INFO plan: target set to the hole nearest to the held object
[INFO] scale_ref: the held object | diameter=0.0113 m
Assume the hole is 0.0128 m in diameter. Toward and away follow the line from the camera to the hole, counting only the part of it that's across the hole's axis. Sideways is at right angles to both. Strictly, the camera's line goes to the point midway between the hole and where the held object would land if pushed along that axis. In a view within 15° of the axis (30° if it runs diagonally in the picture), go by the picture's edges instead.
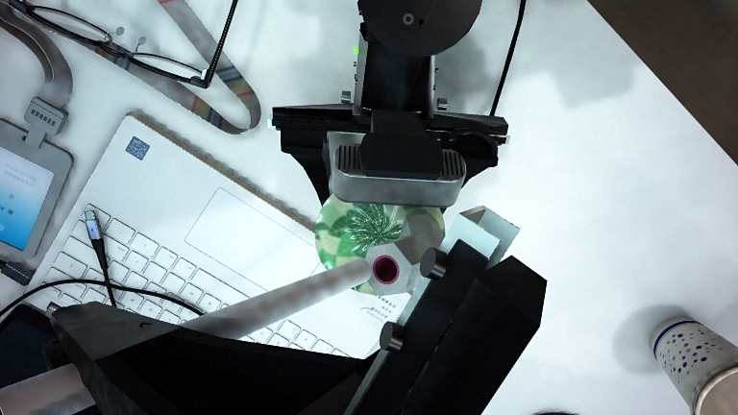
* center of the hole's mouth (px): (385, 269)
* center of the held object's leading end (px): (360, 270)
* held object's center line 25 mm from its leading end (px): (331, 282)
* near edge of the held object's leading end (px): (370, 266)
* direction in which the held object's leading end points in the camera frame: [0.49, -0.09, 0.87]
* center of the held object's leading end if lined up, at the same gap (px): (359, 280)
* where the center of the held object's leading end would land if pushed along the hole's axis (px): (387, 260)
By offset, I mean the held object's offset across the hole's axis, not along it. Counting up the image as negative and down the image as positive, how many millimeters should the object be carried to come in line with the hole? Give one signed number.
+4.0 mm
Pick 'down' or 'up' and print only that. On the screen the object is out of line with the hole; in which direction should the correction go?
down
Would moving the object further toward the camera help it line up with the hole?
No
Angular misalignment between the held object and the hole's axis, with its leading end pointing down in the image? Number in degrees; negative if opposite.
-1
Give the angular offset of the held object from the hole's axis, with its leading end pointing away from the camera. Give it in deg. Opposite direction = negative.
-1
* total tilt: 1 degree
